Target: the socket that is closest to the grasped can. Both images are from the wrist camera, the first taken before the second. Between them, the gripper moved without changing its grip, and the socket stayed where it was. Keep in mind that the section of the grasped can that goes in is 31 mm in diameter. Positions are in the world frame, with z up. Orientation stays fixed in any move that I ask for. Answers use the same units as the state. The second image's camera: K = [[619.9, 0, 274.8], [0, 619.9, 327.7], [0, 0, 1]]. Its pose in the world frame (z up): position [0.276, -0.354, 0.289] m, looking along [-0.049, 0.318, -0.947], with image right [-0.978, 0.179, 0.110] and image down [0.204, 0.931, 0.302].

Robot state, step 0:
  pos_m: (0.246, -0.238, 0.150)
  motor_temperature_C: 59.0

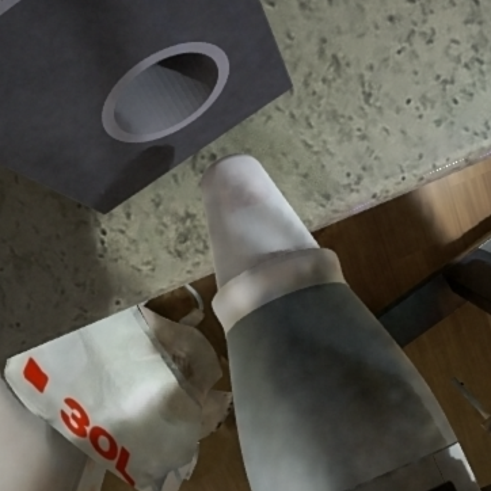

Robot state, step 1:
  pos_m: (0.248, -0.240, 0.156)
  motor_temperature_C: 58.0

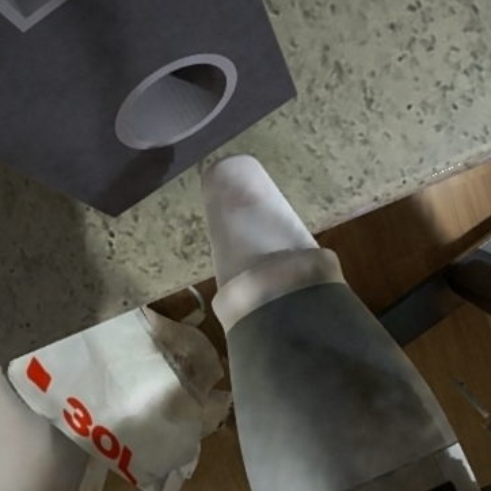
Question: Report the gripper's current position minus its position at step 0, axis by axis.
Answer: (0.002, -0.002, 0.006)
